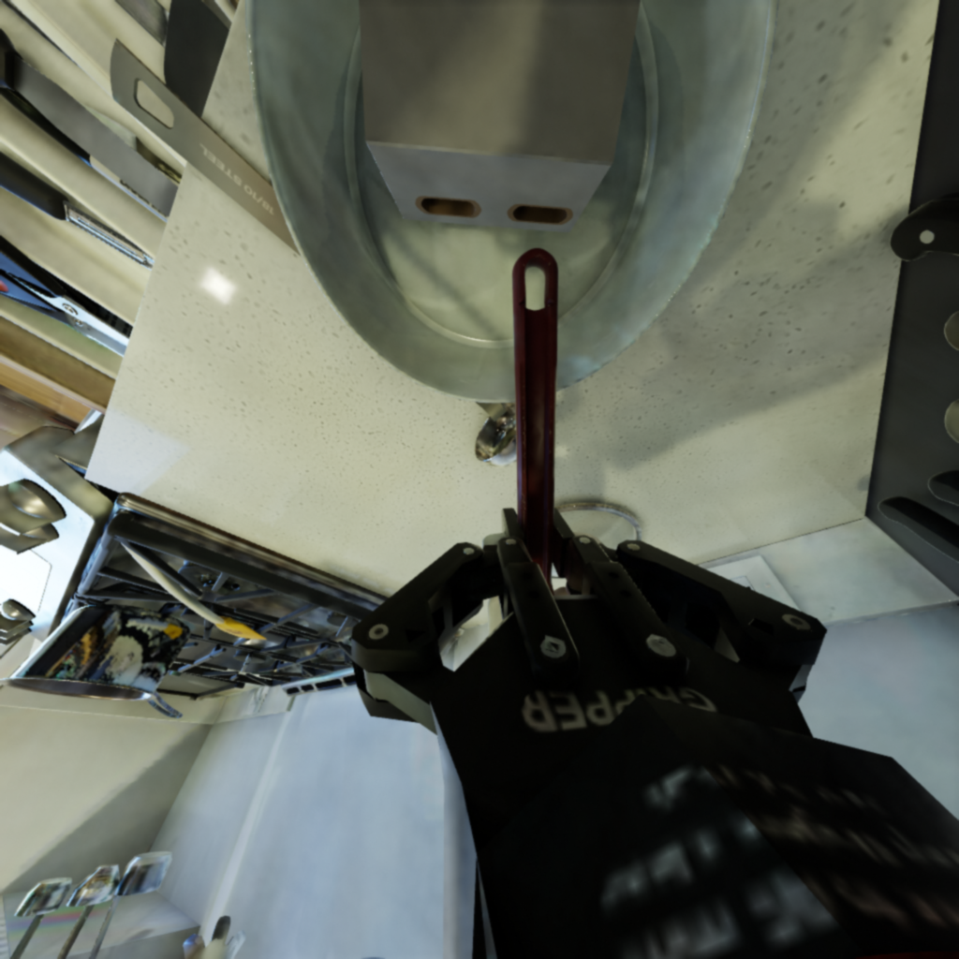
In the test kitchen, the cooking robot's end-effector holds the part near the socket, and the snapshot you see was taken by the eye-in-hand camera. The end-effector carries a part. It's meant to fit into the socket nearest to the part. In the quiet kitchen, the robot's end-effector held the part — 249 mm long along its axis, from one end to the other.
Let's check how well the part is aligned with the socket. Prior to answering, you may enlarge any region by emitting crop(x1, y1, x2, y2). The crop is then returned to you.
crop(400, 140, 680, 420)
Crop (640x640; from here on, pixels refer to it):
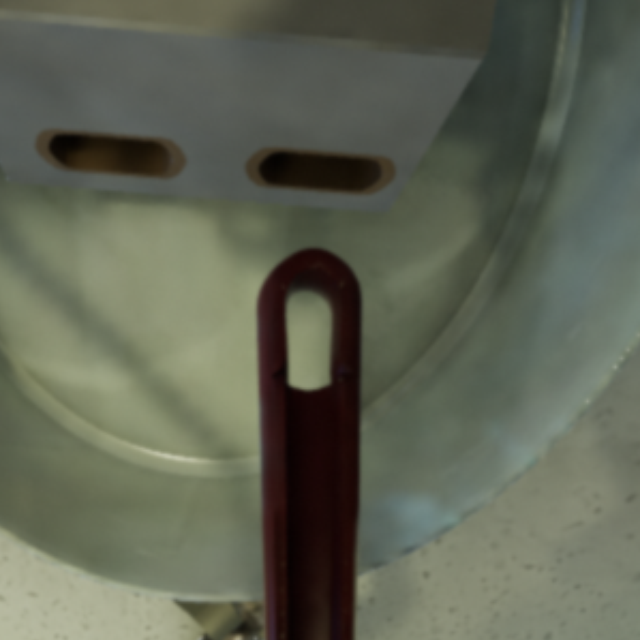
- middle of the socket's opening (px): x=319, y=172
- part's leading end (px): x=308, y=252
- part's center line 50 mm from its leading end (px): x=309, y=526
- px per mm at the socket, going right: 5.5
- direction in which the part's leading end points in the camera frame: [-0.03, -0.98, -0.17]
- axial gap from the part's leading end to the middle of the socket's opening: 12 mm
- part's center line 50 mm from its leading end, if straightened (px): x=278, y=530
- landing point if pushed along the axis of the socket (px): x=317, y=172
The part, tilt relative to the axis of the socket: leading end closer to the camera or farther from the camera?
farther
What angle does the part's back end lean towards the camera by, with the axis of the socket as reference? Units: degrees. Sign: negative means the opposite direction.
9
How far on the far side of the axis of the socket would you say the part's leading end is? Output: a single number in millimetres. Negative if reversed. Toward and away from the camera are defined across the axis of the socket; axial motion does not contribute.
0
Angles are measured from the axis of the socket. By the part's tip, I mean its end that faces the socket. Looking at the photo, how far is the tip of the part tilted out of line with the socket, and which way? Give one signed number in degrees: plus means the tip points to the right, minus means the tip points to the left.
-7°
